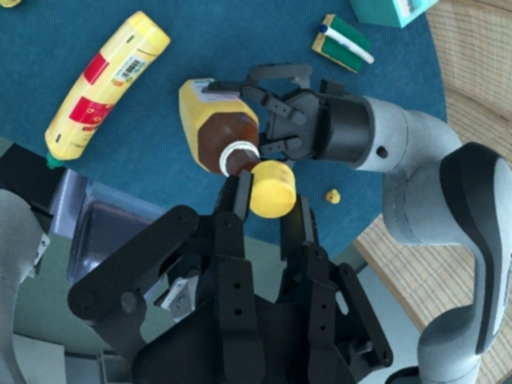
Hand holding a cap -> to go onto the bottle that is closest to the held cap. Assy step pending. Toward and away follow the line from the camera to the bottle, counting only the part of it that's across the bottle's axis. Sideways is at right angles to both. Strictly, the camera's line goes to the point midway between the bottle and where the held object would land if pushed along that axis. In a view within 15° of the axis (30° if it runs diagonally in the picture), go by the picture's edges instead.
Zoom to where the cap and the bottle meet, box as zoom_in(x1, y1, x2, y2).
zoom_in(200, 120, 320, 240)
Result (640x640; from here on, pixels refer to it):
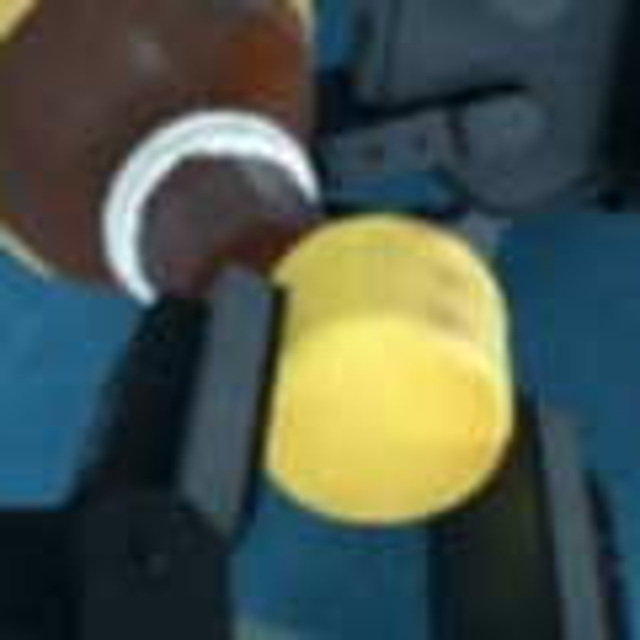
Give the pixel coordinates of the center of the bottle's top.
[265, 296]
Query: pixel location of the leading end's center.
[377, 322]
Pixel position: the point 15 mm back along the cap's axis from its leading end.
[374, 404]
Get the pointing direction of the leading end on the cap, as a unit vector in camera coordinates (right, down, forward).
[0.07, -0.63, 0.78]
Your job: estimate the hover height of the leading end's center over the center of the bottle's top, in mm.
12.2 mm
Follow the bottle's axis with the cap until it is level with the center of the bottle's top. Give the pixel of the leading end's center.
[336, 267]
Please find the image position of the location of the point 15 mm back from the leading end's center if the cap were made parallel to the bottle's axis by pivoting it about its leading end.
[435, 400]
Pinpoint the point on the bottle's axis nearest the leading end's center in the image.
[302, 353]
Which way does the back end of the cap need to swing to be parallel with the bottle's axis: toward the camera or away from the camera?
away
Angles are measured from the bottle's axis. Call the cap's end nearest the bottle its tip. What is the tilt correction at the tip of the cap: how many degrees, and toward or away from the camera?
14.2° toward the camera
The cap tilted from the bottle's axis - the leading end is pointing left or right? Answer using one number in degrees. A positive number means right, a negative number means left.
22.4
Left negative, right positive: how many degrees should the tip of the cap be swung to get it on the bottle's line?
-22.4°
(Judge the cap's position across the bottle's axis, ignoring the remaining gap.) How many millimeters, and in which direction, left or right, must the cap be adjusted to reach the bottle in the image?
9.3 mm, left
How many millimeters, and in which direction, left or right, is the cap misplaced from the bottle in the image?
9.3 mm, right
